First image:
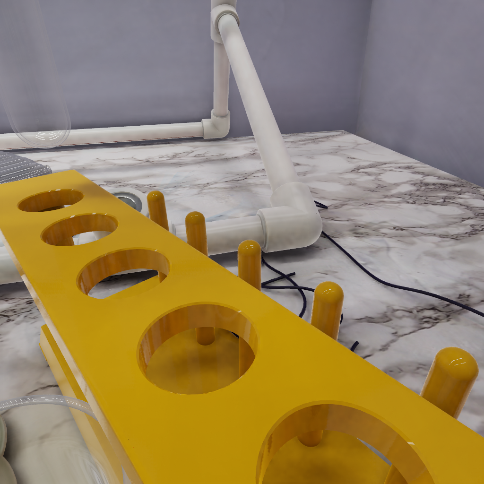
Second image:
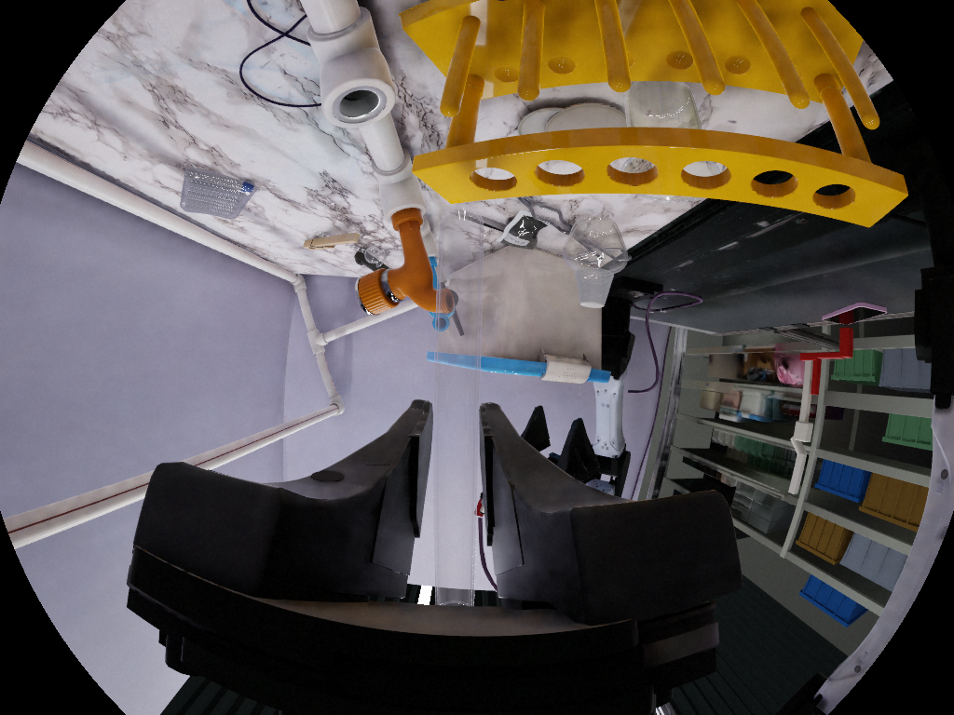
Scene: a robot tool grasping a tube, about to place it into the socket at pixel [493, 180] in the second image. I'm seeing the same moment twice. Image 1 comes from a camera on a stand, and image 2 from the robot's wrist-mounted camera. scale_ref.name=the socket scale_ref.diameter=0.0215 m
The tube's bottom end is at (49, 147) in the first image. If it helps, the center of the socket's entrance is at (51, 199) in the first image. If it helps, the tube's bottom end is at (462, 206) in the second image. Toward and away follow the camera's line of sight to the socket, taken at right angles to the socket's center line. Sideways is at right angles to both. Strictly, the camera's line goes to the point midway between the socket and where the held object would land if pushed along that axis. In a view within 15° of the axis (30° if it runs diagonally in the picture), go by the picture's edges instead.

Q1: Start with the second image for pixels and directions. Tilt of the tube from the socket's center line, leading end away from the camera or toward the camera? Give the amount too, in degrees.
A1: 1° away

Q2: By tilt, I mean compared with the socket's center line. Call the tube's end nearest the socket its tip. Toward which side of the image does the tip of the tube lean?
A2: Left
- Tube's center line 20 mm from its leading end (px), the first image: (31, 90)
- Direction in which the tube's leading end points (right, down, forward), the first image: [-0.01, 0.82, 0.57]
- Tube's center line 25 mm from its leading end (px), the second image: (460, 257)
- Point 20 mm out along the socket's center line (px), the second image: (489, 217)
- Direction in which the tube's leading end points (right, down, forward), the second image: [0.02, -1.00, 0.01]
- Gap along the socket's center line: 16.6 mm
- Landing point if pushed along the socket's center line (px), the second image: (467, 176)
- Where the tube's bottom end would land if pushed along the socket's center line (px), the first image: (61, 188)
